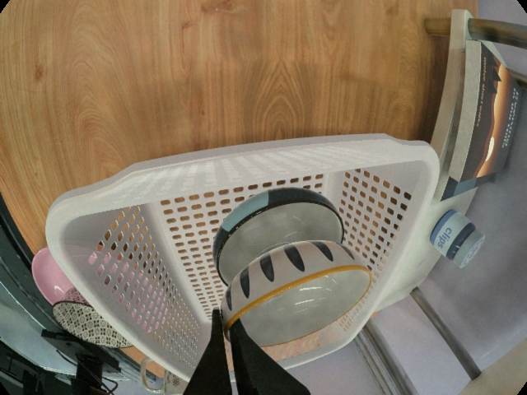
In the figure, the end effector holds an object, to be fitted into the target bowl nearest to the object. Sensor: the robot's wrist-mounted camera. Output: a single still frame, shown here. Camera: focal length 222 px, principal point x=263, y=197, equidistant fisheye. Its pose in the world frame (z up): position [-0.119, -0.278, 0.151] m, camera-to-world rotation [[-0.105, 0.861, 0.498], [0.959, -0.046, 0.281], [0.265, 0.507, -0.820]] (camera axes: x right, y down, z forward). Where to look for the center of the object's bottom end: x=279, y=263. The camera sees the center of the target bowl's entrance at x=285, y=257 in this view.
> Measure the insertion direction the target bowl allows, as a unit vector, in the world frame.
[0.00, 0.00, -1.00]

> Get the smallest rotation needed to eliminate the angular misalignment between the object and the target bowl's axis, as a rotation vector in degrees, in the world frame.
[2, -4, 0]

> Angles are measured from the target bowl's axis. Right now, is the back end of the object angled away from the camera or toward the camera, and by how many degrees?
Away from the camera, 4 degrees

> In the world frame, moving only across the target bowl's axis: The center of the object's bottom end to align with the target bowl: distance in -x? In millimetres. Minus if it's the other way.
2

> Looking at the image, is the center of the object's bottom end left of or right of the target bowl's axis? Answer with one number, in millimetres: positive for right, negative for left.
-6

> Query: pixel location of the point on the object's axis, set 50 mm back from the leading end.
x=302, y=314

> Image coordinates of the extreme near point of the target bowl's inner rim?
x=264, y=210

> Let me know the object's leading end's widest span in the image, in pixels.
62 px

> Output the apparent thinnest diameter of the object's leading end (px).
34 px

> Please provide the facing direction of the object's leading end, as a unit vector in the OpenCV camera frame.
[-0.28, -0.56, 0.78]

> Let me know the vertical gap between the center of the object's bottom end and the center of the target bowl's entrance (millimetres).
3 mm

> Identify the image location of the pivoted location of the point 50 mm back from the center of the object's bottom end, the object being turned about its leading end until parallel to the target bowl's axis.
x=302, y=313

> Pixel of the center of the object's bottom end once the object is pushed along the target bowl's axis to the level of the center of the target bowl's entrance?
x=278, y=260
